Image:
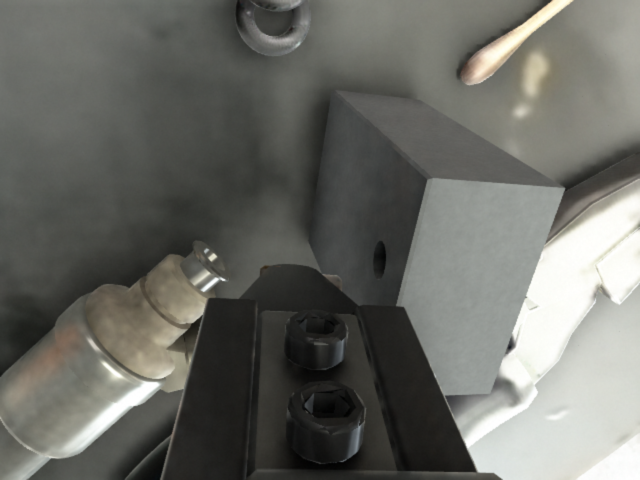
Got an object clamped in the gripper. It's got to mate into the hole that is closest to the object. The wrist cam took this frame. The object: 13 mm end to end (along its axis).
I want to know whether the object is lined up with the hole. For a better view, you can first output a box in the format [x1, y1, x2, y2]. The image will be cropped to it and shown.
[280, 210, 450, 380]
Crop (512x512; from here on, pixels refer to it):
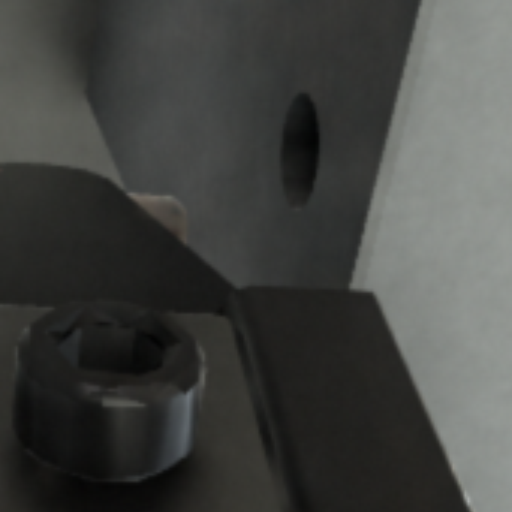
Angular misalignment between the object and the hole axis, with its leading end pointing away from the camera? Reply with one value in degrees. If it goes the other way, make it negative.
-12
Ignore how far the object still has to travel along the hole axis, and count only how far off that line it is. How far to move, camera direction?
10 mm toward the camera.
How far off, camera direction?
10 mm too far from the camera.
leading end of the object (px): (185, 234)
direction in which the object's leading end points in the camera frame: [1.00, 0.04, 0.05]
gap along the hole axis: 3 mm
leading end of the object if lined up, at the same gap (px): (245, 149)
